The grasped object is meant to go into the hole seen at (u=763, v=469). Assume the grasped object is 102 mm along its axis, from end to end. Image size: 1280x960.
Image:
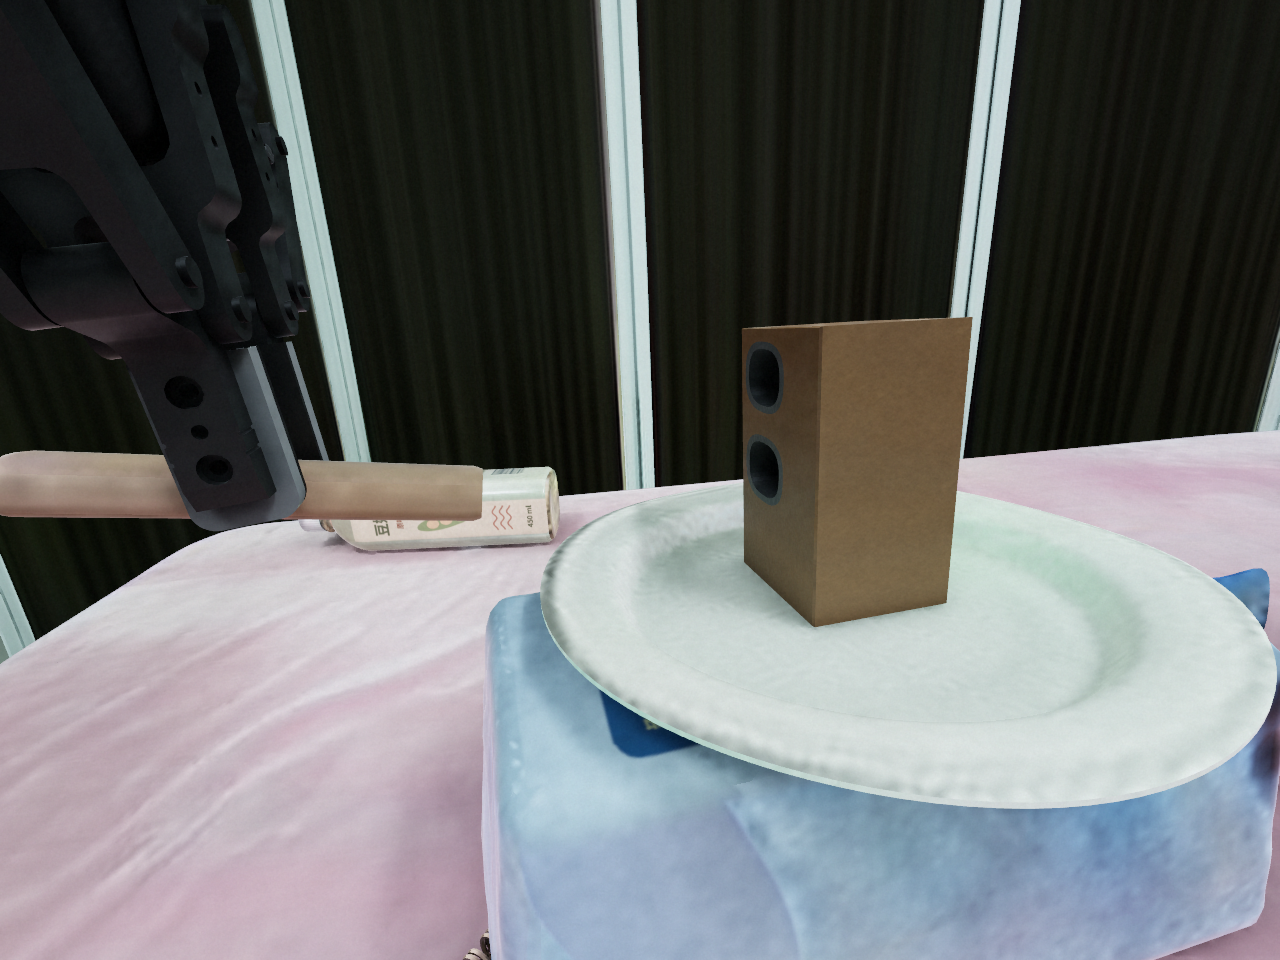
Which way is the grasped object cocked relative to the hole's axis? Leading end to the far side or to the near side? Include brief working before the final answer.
If it were straight, the grasped object would be seen about 93° from end-on
It's seen about 89° from end-on
Its rear end leans 93 - 89 = 4° to the near side, so its leading end points to the far side
=> Far side
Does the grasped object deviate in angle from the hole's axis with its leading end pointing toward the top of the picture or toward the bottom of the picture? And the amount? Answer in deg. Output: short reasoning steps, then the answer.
Leading end at [481, 493]
50 mm back along its center line: [271, 488]
If it were straight, that would be at [278, 516]
The difference has a component of 27.9 px toward the top of the picture
At about 4.01 px/mm, that's 27.9 / 4.01 = 7.0 mm
Its rear end leans asin(7.0 / 50) = 8° that way, so its leading end points toward the bottom of the picture
=> 8 degrees down
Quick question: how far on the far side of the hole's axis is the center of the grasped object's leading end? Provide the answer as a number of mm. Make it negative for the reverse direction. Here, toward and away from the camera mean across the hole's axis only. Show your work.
Leading end at [481, 493], hole at [763, 469]
Gap along the axis ≈ 86.9 mm
Pushed straight in, it lands at [777, 459]
Its miss has a component of 15.3 px to the near side
Scale that way ≈ 1.39 px/mm
Offset = 15.3 / 1.39 = 11.0 mm
=> -11.0
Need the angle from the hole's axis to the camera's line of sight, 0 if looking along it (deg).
66
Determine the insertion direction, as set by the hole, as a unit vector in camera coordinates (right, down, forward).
[0.97, -0.11, 0.21]
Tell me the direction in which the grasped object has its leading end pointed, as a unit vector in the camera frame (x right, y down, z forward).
[0.96, 0.03, 0.28]
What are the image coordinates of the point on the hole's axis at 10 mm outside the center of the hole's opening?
[734, 472]
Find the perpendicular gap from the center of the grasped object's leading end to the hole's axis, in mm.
11.3
